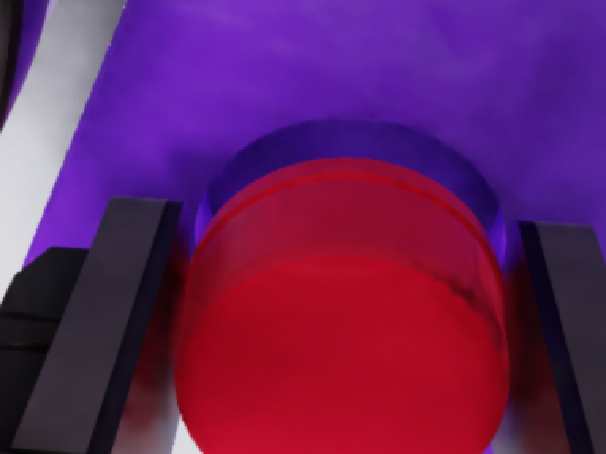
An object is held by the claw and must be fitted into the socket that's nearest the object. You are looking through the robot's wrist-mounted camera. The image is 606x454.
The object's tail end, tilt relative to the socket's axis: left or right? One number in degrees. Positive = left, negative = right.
-1.0

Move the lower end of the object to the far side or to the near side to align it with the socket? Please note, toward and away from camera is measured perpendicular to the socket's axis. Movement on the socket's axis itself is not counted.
Far side

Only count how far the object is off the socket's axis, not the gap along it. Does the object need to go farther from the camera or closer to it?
Farther from the camera, by 3.7 mm.

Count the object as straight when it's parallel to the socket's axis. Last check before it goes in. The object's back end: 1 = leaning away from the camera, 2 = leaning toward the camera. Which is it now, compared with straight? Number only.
2
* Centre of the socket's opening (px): (348,247)
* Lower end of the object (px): (343,297)
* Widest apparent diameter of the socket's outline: 311 px
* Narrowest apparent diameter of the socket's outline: 240 px
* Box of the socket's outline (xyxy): [195, 117, 505, 358]
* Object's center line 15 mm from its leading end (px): (338,397)
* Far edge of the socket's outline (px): (339,358)
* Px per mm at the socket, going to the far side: 7.2
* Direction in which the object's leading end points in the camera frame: [0.07, -0.49, 0.87]
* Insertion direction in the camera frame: [0.09, -0.61, 0.78]
